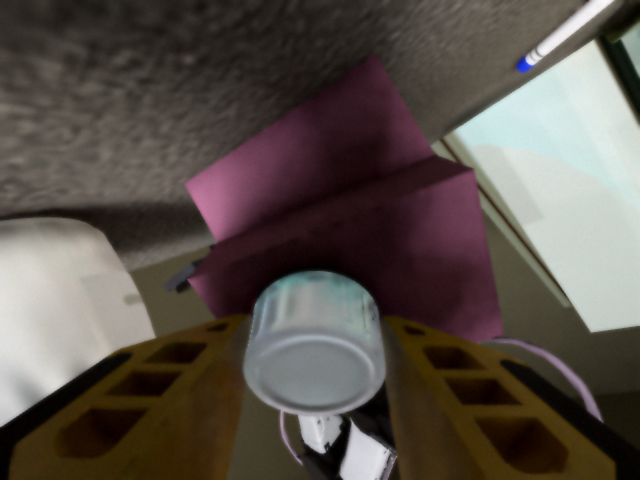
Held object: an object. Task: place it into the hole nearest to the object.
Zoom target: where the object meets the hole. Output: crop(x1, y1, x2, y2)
crop(160, 200, 440, 480)
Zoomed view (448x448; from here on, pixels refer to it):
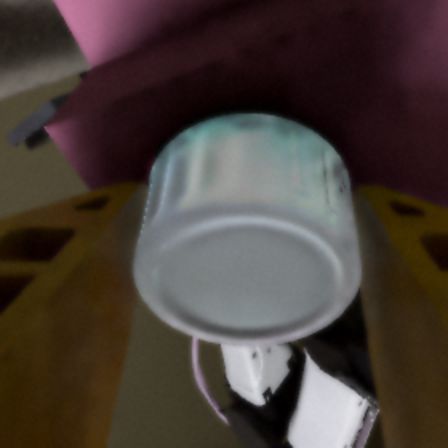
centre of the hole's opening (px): (246, 196)
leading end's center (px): (249, 193)
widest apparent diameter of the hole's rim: 209 px
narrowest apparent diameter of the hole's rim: 163 px
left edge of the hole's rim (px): (142, 193)
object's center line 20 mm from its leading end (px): (247, 271)
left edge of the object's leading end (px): (149, 191)
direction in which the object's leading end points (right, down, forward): [0.01, -0.48, 0.88]
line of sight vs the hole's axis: 41.5 deg
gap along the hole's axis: 3.0 mm
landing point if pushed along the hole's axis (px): (249, 185)
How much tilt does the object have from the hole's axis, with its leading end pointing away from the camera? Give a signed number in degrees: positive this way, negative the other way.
-4.0
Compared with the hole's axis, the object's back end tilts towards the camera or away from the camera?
away
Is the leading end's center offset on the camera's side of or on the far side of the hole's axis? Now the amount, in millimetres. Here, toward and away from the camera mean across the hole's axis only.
camera's side, 3.3 mm
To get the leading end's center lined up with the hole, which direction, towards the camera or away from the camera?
away
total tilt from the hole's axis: 4.0 deg
